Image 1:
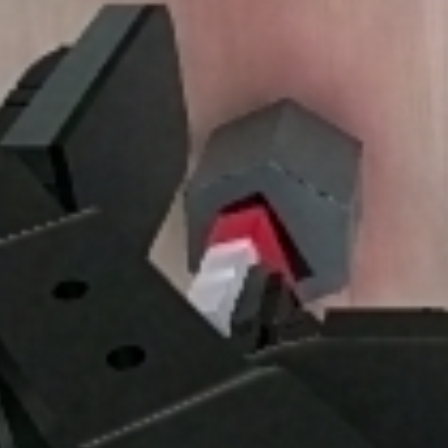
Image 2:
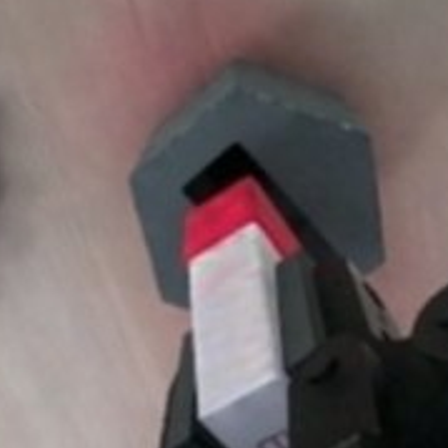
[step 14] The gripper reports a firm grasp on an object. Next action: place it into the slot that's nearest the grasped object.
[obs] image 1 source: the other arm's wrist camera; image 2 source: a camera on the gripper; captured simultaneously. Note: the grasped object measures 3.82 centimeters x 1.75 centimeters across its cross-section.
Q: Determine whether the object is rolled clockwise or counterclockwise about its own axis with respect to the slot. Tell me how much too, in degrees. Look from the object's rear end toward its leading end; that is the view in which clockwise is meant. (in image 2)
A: 8° clockwise

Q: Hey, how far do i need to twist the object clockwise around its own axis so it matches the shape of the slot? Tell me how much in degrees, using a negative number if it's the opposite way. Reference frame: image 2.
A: -8

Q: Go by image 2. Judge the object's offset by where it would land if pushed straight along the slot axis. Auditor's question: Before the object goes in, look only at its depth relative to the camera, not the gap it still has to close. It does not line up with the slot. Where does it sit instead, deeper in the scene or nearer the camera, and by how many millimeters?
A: Deeper in the scene, 3.0 mm

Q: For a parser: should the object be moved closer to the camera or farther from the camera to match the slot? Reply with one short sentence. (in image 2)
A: It should be moved closer to the camera.

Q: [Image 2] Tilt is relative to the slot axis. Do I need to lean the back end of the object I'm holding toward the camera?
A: Yes.

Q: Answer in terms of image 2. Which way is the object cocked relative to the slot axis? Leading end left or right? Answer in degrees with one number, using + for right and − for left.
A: -2
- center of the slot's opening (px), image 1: (266, 242)
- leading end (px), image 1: (260, 257)
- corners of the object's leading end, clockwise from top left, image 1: (217, 216), (263, 205), (303, 297), (258, 307)
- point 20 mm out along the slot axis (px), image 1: (257, 272)
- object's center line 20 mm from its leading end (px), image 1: (249, 286)
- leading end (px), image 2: (263, 258)
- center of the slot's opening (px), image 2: (261, 221)
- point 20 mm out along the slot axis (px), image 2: (263, 256)
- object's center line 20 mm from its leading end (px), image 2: (271, 304)
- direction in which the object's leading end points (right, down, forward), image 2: [-0.10, -0.56, 0.82]
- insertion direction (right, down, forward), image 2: [-0.06, -0.51, 0.86]
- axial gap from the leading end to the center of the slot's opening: 14.7 mm
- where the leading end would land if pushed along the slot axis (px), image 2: (262, 232)
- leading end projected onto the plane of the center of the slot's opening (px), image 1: (267, 235)

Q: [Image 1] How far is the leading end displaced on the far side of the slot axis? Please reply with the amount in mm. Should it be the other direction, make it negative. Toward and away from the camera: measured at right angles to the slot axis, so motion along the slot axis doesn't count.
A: -2.9
